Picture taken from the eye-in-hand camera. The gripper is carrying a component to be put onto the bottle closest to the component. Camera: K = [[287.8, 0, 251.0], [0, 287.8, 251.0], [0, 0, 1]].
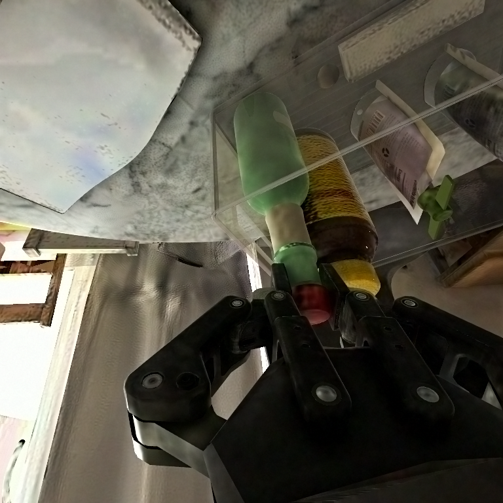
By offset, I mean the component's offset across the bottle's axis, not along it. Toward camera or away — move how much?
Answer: 7.0 mm away from the camera.
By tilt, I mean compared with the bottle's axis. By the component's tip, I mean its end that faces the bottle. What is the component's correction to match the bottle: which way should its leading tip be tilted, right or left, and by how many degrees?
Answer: Left, 5 degrees
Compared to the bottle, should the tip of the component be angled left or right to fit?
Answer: Left.
